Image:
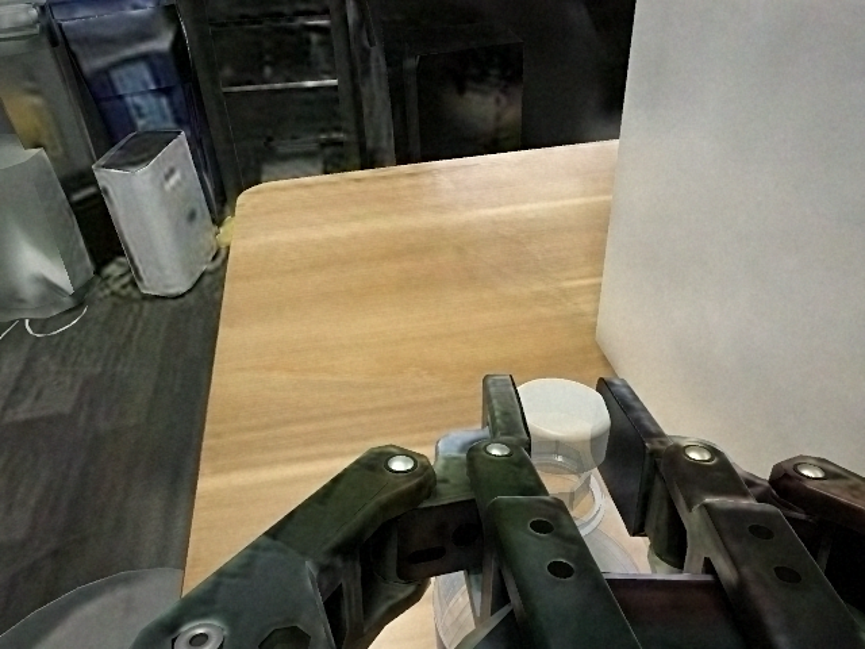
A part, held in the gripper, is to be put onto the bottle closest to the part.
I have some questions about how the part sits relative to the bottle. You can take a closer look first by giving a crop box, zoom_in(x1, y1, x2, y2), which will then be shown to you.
zoom_in(480, 370, 650, 540)
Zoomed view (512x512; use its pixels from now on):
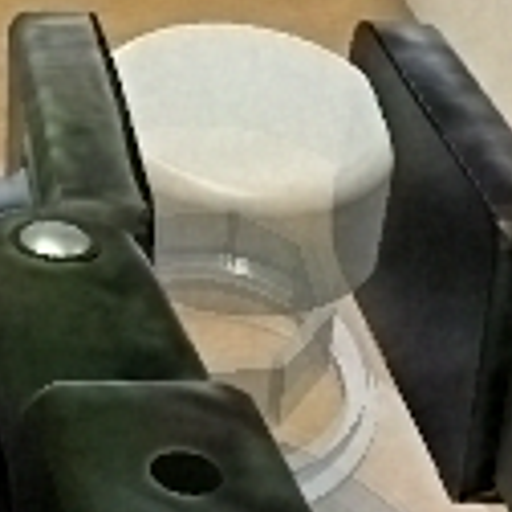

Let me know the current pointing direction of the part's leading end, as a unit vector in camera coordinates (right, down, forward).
[-0.02, 0.89, 0.46]

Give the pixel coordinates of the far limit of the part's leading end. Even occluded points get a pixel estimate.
[233, 127]

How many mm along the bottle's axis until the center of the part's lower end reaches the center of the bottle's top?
8 mm

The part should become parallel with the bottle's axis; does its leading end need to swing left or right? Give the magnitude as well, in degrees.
2° right

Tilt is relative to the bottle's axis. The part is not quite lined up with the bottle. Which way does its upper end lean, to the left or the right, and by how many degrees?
To the right, 2°

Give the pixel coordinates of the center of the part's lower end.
[226, 214]

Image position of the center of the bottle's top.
[215, 282]

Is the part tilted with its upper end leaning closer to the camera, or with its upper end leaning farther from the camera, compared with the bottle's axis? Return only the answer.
Farther

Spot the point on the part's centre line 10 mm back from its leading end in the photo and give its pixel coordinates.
[239, 114]

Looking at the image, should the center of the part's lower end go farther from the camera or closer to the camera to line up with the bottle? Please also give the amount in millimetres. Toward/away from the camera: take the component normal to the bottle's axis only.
0 mm

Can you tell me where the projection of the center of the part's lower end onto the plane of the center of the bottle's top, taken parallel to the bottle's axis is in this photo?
[220, 280]

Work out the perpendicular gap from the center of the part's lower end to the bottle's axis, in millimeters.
1
